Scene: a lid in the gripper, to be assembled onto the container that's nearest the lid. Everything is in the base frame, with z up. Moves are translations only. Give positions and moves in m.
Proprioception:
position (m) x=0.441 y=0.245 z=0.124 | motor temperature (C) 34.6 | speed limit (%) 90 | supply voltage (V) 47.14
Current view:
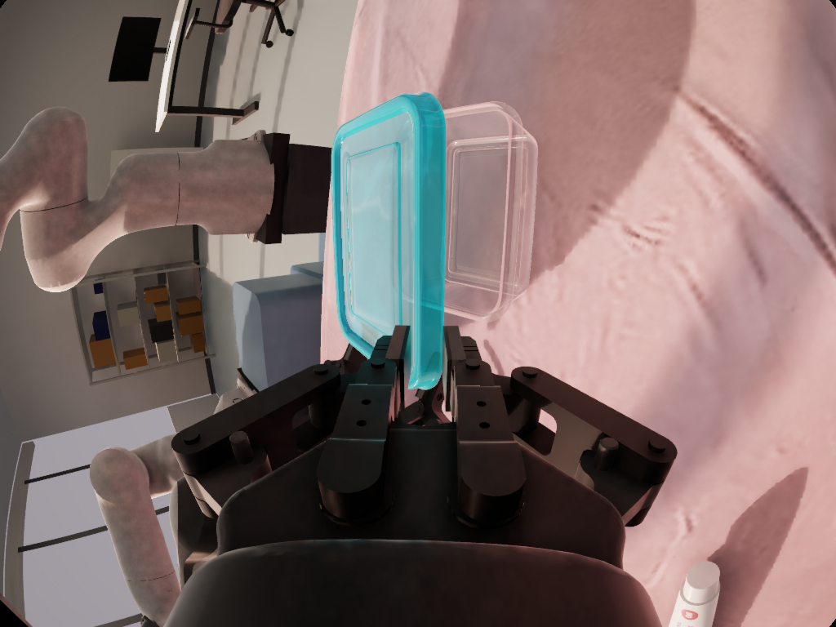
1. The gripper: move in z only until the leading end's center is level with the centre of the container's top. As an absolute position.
x=0.441 y=0.245 z=0.073
